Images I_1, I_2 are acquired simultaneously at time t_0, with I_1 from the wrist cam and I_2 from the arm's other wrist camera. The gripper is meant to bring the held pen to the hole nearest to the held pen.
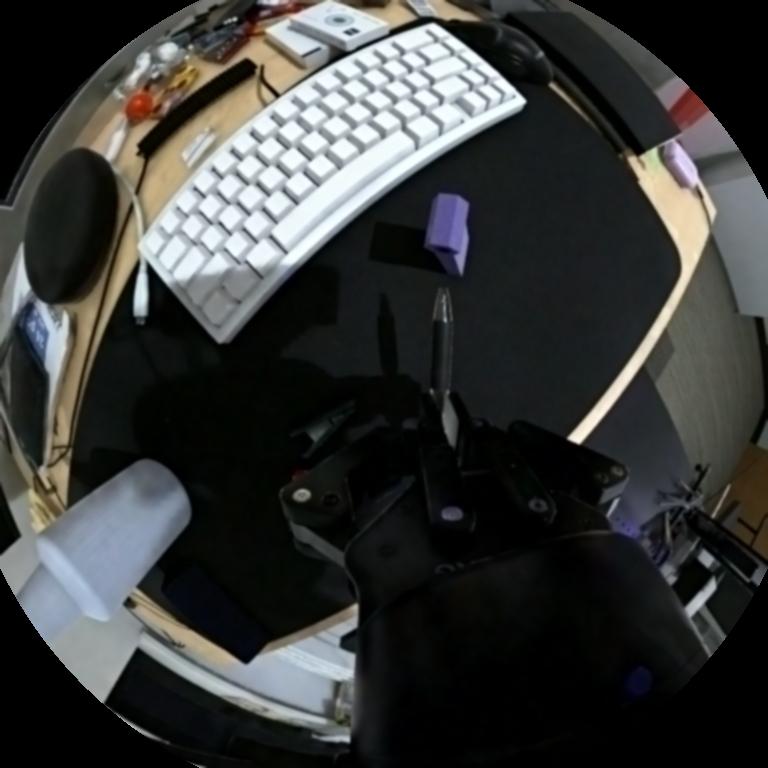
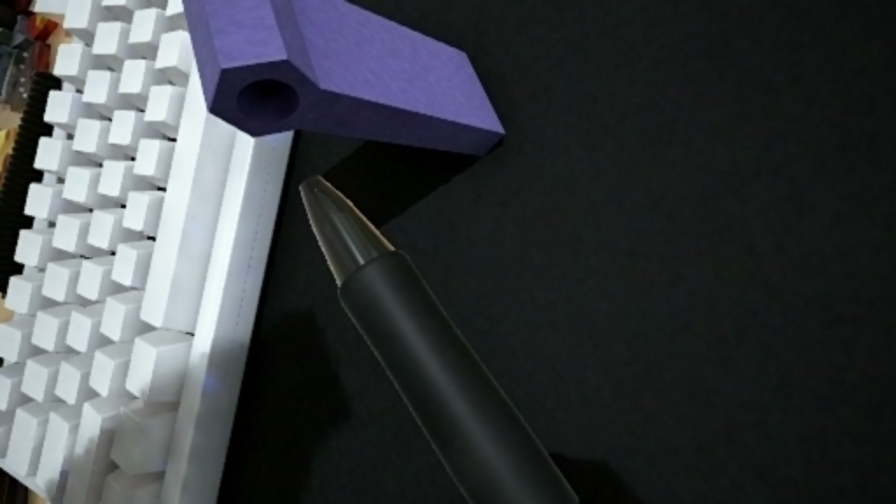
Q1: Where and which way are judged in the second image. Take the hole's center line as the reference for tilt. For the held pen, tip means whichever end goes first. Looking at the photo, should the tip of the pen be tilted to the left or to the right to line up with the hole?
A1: To the right.
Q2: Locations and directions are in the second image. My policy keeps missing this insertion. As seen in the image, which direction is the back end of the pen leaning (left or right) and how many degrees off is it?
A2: Right, 15 degrees
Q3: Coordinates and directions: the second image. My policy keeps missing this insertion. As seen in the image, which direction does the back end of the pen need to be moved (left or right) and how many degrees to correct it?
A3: Left, 15 degrees
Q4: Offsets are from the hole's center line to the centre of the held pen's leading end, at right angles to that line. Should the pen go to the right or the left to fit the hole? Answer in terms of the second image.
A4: It should go to the left.
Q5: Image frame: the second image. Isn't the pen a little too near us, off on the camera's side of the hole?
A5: Yes
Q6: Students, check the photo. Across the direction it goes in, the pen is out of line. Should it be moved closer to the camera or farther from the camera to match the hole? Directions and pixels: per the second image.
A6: Farther
